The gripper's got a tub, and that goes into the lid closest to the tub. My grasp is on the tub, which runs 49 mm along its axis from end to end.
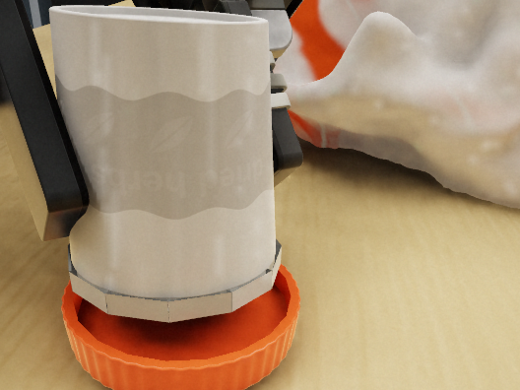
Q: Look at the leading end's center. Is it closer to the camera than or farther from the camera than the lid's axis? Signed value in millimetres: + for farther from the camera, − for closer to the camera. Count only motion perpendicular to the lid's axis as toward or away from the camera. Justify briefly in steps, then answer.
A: Leading end at (178,263), lid at (186,288)
Gap along the axis ≈ 4.9 mm
Pushed straight in, it lands at (179,281)
Its miss has a component of 7.3 px farther from the camera
Scale that way ≈ 2.5 px/mm
Offset = 7.3 / 2.5 = 2.9 mm
Answer: 2.9

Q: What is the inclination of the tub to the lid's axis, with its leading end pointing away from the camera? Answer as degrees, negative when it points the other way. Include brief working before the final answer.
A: If it were straight, the tub would be seen about 58° from end-on
It's seen about 62° from end-on
Its top leans 62 - 58 = 4° farther from the camera, so its leading end points closer to the camera
Answer: -4

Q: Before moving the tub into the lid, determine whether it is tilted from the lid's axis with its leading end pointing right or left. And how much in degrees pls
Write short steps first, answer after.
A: Leading end at (178,263)
30 mm back along its center line: (170,126)
If it were straight, that would be at (174,129)
The difference has a component of 3.9 px left
At about 5.37 px/mm, that's 3.9 / 5.37 = 0.7 mm
Its top leans asin(0.7 / 30) = 1° that way, so its leading end points right
Answer: 1° right

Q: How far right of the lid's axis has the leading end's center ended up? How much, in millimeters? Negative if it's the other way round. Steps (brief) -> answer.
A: Leading end at (178,263), lid at (186,288)
Gap along the axis ≈ 4.9 mm
Pushed straight in, it lands at (179,281)
Its miss has a component of 7.0 px left
Scale that way ≈ 4.52 px/mm
Offset = 7.0 / 4.52 = 1.5 mm
Answer: -1.5
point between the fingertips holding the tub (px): (181,206)
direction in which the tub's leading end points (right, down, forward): [-0.06, 0.86, 0.50]
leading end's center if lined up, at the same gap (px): (186,270)
